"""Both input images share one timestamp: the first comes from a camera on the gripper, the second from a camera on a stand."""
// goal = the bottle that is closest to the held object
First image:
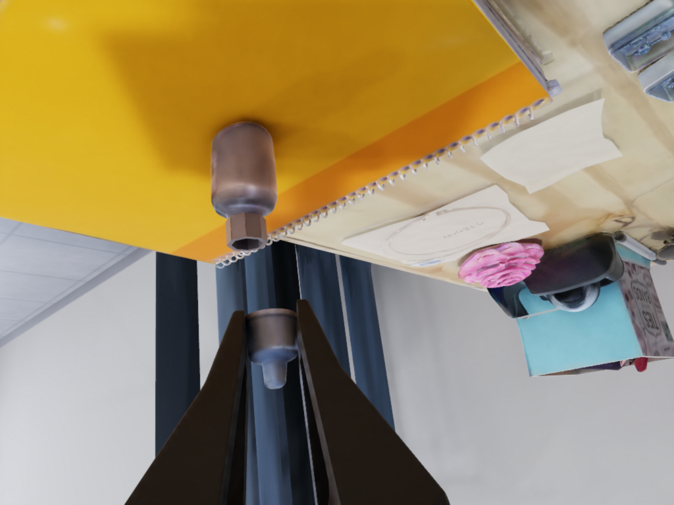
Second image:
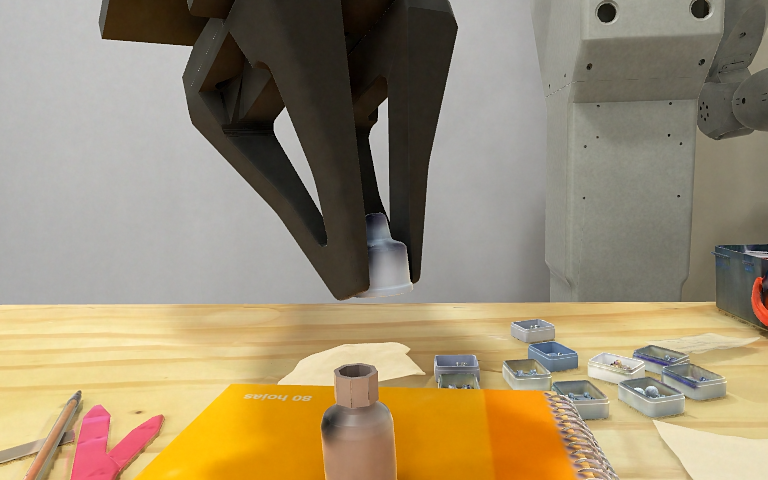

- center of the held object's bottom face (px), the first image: [270, 317]
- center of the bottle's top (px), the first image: [247, 244]
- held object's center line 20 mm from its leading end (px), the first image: [274, 380]
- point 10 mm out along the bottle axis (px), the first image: [249, 274]
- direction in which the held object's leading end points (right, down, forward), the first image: [-0.13, -0.88, 0.46]
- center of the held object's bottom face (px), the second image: [382, 293]
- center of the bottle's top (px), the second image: [355, 370]
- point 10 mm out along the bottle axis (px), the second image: [354, 337]
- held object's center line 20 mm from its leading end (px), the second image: [374, 221]
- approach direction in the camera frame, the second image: [0.03, 0.99, 0.13]
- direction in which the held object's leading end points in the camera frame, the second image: [0.11, 0.99, 0.03]
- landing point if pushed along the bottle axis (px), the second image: [384, 372]
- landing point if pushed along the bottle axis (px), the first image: [265, 250]

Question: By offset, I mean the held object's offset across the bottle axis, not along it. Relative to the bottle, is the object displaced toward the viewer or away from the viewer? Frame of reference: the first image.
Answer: Away from the viewer

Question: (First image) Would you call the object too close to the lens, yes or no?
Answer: No

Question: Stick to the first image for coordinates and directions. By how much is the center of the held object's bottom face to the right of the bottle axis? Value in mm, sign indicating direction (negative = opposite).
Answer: +6

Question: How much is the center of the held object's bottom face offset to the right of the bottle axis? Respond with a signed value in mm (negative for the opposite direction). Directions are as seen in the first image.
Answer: +6

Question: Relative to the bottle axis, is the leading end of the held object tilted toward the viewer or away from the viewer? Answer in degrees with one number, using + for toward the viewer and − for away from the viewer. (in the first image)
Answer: -7.4

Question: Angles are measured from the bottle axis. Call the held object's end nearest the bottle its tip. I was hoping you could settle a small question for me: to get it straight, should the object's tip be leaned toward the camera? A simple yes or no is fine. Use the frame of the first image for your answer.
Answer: Yes
